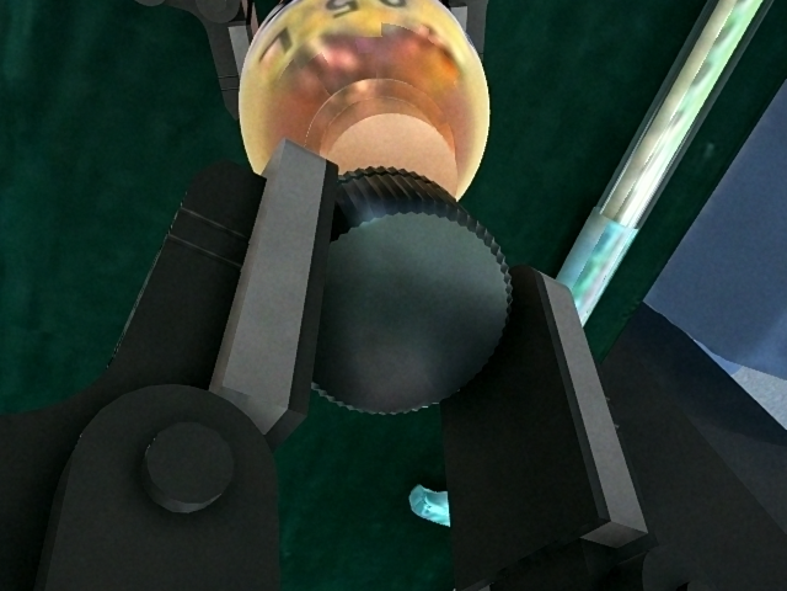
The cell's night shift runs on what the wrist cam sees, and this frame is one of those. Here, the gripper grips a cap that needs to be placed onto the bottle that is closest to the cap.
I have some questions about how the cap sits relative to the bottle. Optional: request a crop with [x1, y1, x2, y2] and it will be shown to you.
[160, 0, 560, 400]
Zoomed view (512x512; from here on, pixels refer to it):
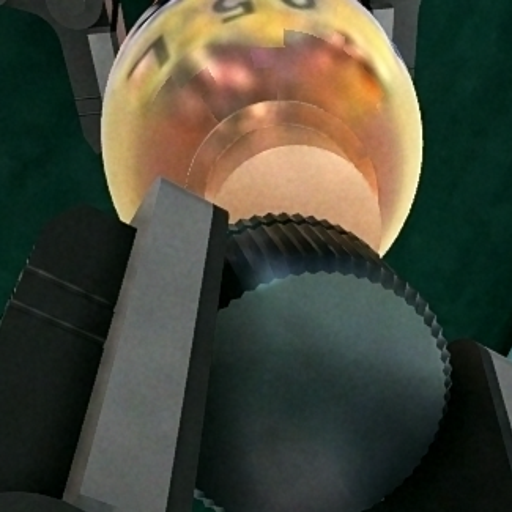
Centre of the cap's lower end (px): (277, 344)
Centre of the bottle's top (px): (295, 235)
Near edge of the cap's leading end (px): (236, 219)
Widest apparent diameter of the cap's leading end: 265 px
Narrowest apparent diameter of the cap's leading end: 242 px
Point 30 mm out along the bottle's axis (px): (329, 323)
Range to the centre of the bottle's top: 11.1 cm
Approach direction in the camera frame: [-0.13, -0.47, 0.87]
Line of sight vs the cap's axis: 24°
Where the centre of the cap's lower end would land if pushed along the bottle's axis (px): (259, 266)
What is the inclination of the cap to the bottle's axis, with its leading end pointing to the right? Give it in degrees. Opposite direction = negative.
-6
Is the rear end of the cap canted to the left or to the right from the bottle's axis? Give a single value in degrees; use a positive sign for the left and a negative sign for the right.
-6
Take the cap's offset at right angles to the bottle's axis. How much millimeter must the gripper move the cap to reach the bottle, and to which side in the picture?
6.1 mm to the right
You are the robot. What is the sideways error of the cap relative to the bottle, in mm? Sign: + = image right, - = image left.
-6.1 mm
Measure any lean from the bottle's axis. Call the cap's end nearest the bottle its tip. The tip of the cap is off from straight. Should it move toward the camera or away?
toward
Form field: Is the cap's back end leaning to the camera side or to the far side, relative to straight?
The back end leans 3° to the camera side.
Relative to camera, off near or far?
Far
